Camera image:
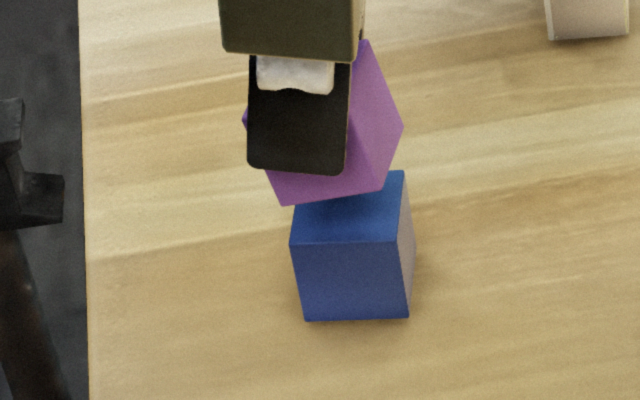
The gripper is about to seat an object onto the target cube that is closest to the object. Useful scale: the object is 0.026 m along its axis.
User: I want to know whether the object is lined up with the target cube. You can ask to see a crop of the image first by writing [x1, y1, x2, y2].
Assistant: [250, 40, 490, 280]
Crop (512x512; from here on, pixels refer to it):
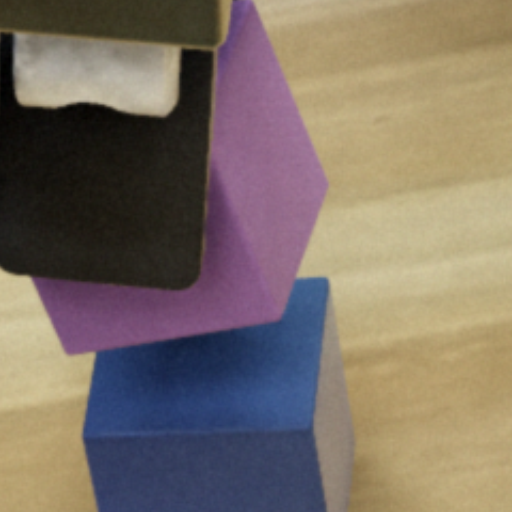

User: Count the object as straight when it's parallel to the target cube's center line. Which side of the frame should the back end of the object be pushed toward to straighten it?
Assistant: Right

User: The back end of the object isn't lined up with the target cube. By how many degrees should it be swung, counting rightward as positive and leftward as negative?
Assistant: +11°

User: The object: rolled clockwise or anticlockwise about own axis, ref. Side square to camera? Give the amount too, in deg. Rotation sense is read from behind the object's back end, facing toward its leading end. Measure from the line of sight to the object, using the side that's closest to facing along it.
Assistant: 26° clockwise

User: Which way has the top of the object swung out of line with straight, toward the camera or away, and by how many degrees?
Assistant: Away from the camera, 8°

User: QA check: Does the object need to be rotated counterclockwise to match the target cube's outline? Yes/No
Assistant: Yes

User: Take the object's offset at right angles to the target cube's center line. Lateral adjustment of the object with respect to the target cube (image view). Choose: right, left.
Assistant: Left

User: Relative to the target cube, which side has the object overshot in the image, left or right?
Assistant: Right

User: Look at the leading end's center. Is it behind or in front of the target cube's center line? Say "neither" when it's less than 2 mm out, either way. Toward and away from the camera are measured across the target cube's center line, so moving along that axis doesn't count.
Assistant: neither

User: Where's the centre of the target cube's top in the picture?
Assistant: (206, 353)

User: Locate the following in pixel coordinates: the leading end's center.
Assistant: (199, 271)

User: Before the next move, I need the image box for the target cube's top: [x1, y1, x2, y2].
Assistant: [78, 273, 331, 436]

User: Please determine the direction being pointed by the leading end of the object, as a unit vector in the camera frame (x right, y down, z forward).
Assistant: [0.35, 0.79, 0.51]

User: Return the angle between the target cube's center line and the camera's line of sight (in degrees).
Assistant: 50

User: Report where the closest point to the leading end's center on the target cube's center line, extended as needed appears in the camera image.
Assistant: (191, 273)
